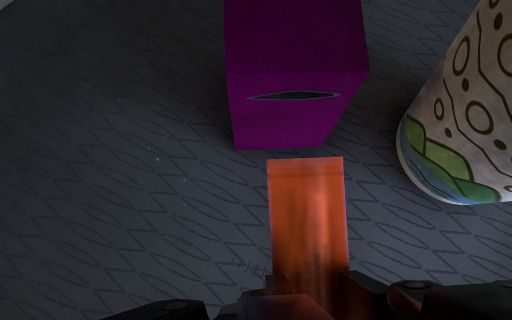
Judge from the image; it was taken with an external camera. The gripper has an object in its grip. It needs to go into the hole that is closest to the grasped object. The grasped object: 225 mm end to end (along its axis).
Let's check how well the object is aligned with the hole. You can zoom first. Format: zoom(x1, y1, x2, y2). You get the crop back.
zoom(140, 30, 420, 310)
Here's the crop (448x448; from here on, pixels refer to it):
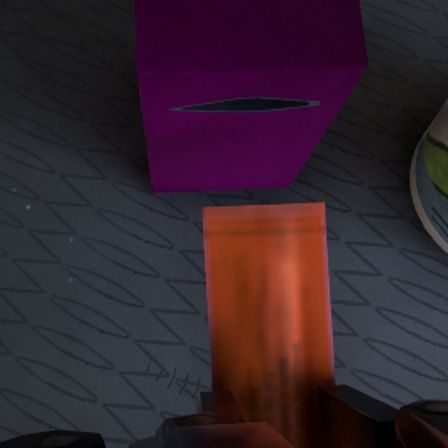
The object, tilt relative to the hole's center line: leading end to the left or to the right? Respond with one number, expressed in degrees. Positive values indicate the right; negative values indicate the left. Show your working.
Leading end at [263, 204]
30 mm back along its center line: [271, 347]
If it were straight, that would be at [275, 349]
The difference has a component of 3.9 px to the left
At about 4.93 px/mm, that's 3.9 / 4.93 = 0.8 mm
Its tail end leans asin(0.8 / 30) = 2° that way, so its leading end points to the right
Answer: 2
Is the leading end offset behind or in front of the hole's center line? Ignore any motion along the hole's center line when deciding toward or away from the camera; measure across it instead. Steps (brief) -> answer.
Leading end at [263, 204], hole at [244, 104]
Gap along the axis ≈ 21.2 mm
Pushed straight in, it lands at [255, 112]
Its miss has a component of 8.4 px away from the viewer
Scale that way ≈ 1.89 px/mm
Offset = 8.4 / 1.89 = 4.4 mm
Answer: behind
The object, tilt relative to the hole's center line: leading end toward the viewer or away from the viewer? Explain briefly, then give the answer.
If it were straight, the object would be seen about 75° from end-on
It's seen about 86° from end-on
Its tail end leans 86 - 75 = 11° away from the viewer, so its leading end points toward the viewer
Answer: toward
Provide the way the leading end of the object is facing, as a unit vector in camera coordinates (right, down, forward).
[-0.05, -1.00, 0.06]
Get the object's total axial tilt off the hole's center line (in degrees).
11 deg
